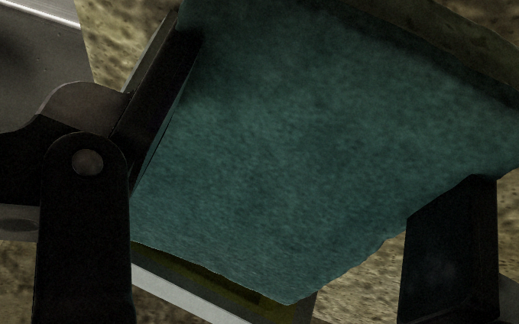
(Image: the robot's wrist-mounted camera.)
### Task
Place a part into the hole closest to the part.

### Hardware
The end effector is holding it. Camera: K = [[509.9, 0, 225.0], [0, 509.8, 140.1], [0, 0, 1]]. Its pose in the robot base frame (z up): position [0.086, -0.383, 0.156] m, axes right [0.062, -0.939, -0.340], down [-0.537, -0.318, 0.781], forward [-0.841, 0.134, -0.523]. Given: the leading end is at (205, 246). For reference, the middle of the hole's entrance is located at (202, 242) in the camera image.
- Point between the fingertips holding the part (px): (326, 88)
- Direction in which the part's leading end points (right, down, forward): [-0.33, 0.52, 0.78]
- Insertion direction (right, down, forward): [-0.47, 0.34, 0.81]
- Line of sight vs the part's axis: 28 degrees
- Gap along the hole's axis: 8 mm
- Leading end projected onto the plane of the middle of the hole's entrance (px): (195, 250)
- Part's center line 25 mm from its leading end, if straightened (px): (240, 233)
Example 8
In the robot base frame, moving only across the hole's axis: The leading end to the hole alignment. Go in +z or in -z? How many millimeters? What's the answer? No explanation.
4 mm -z
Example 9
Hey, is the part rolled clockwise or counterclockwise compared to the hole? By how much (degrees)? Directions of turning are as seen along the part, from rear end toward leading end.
1 degree counterclockwise
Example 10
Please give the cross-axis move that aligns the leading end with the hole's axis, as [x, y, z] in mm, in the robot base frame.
[-0.6, -1.1, -4.1]
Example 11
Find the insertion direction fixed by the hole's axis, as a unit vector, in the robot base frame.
[-0.90, 0.44, 0.00]
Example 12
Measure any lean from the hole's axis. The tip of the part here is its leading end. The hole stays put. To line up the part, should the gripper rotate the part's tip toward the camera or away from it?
Rotate the tip 3° toward the camera.
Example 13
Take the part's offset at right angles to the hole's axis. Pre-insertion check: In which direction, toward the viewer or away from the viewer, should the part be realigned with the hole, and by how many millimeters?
Away from the viewer, 4 mm
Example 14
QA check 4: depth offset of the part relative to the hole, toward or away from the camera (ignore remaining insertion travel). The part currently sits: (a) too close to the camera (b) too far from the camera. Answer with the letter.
a
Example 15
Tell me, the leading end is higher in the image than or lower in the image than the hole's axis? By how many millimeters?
2 mm lower
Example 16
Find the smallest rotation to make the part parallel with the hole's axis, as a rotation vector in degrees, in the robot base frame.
[-3, -6, -11]
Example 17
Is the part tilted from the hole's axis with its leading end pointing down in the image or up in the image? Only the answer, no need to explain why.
Down
